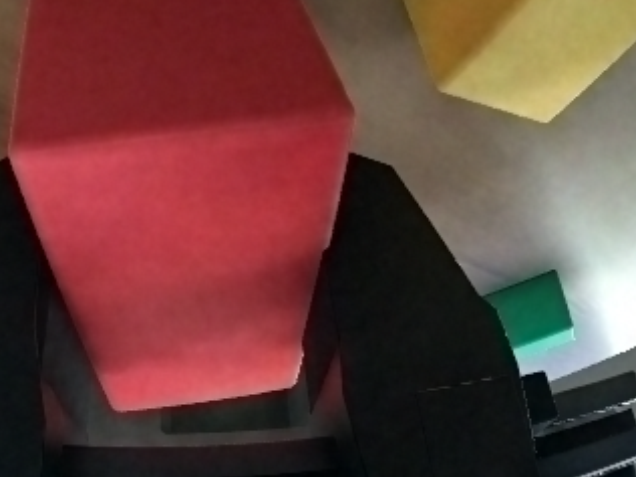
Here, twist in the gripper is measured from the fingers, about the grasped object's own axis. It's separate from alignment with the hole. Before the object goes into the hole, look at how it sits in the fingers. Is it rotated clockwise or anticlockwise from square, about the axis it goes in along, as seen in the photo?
It's rotated anticlockwise from square.
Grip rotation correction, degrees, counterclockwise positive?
-6°
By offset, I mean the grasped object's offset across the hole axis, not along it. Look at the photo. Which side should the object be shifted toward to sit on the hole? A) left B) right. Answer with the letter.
B
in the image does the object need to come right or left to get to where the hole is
right
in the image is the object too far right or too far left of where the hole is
too far left
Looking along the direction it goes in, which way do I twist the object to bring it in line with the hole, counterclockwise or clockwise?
Twist it 6° clockwise.
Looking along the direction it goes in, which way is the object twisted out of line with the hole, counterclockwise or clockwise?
It's twisted 6° counterclockwise out of line.
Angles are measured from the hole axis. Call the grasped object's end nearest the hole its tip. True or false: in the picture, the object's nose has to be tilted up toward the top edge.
True
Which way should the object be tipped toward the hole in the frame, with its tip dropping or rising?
rising
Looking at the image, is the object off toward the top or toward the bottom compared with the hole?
It's off toward the bottom of the image.
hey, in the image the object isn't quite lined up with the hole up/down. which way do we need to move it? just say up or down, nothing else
up
